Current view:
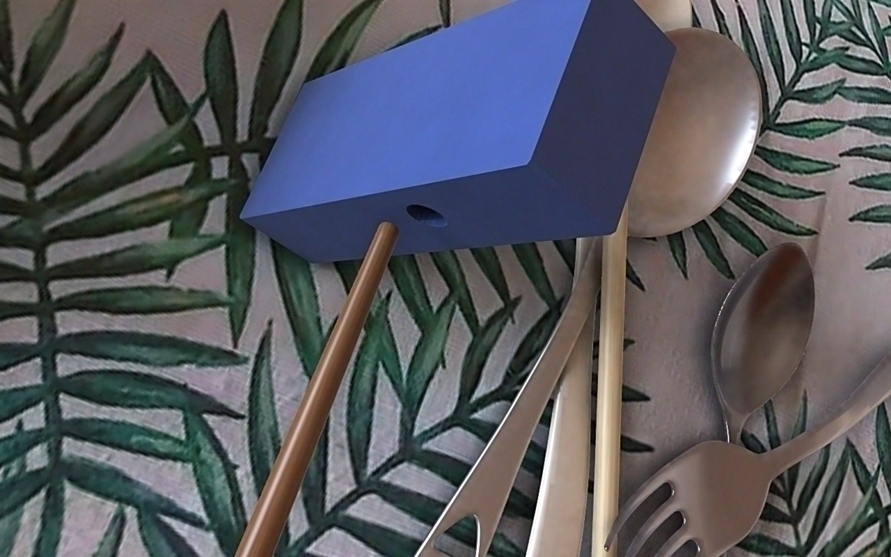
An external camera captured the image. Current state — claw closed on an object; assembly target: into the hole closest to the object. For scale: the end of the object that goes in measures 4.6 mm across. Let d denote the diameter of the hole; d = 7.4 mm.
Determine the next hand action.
Shift the object 5 mm right. Then push it straight in.
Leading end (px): (391, 224)
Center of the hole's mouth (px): (426, 216)
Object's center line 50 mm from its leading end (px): (272, 511)
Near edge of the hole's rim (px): (430, 208)
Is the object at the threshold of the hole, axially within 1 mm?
No
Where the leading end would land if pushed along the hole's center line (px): (399, 205)
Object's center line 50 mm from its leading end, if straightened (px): (270, 510)
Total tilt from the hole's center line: 2 degrees
